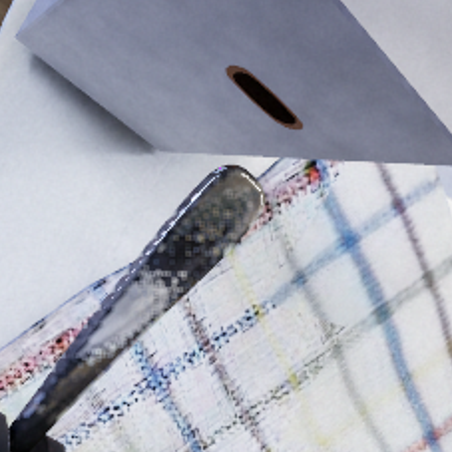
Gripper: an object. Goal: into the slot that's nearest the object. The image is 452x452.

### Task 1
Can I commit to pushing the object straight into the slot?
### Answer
No. Swing the object's rear end 10° right and 4° towards the camera, pivoting on its leading end. Move the object 7 mm left. Then guide it straight in.
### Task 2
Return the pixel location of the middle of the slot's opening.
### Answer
(264, 99)
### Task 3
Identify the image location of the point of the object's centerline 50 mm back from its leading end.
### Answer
(115, 329)
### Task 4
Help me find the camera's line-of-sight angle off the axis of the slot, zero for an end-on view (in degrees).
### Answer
65°
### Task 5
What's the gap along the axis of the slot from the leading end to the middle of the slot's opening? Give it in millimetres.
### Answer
17 mm
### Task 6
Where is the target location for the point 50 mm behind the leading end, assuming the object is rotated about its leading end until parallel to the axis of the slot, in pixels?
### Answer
(141, 352)
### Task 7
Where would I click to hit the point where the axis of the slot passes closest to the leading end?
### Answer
(225, 161)
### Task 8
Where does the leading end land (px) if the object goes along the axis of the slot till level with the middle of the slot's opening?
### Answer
(293, 113)
